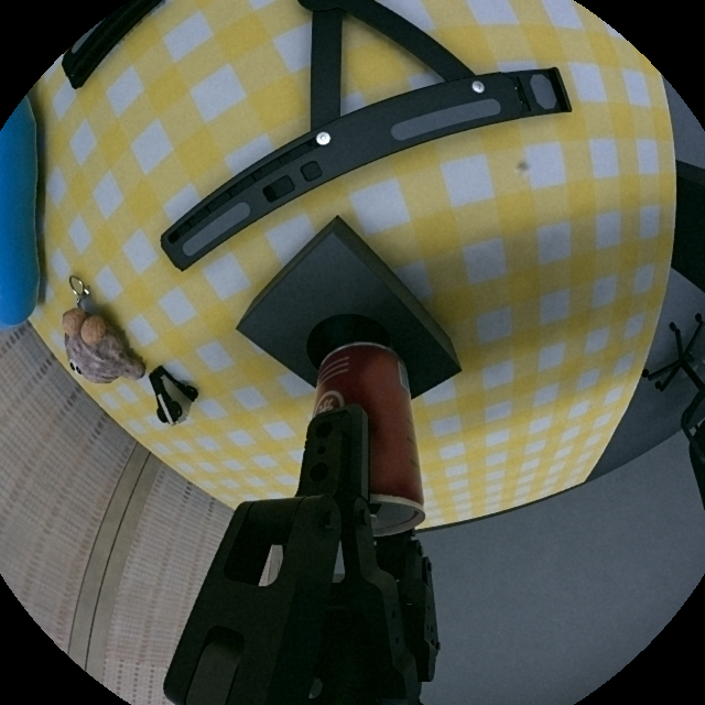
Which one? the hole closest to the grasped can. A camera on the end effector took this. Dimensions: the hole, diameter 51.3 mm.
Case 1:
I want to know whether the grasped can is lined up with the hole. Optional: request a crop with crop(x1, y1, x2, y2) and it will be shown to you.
crop(220, 250, 420, 450)
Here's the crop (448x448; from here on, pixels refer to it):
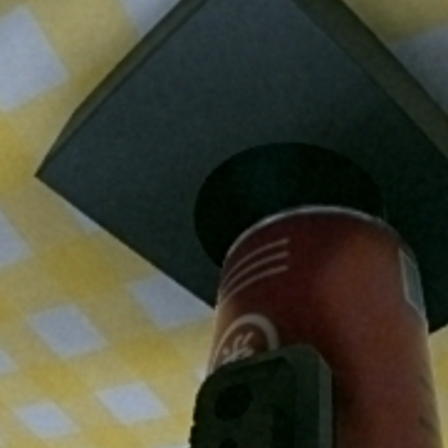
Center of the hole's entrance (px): (290, 224)
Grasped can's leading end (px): (320, 279)
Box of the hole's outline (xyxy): [193, 142, 387, 293]
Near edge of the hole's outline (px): (291, 142)
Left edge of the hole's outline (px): (193, 221)
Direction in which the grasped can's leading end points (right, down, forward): [0.03, -0.64, 0.77]
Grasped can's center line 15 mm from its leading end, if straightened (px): (320, 321)
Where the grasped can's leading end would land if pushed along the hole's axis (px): (320, 248)
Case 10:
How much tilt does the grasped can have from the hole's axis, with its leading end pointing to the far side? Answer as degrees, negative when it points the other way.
0
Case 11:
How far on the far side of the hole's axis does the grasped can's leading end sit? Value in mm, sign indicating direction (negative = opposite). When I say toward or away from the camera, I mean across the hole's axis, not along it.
8
